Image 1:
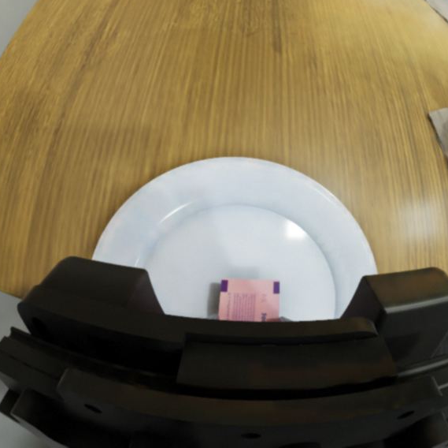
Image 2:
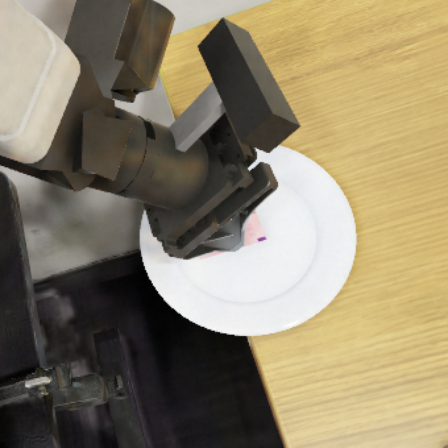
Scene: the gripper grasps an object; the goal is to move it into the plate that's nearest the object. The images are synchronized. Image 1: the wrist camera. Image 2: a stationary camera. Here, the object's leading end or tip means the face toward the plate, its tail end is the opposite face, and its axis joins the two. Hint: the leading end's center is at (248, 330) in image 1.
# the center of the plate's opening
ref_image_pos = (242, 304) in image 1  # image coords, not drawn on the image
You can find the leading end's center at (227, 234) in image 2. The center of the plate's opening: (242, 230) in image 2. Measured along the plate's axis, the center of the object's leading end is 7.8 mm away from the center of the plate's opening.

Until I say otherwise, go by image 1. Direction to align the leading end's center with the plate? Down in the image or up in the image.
Up
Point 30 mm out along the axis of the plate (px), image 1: (251, 311)
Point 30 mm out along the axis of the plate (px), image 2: (242, 218)
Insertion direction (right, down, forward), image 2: [0.26, 0.39, 0.88]
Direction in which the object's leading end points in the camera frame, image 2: [0.30, 0.52, 0.80]
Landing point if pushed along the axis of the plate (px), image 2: (227, 237)
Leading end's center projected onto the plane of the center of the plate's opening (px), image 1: (246, 328)
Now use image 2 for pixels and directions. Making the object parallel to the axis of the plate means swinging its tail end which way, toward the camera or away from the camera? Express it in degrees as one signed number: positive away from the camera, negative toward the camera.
-8
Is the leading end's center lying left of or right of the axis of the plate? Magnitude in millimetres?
Left, 13.4 mm
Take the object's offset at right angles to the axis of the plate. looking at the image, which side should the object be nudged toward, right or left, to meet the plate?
right
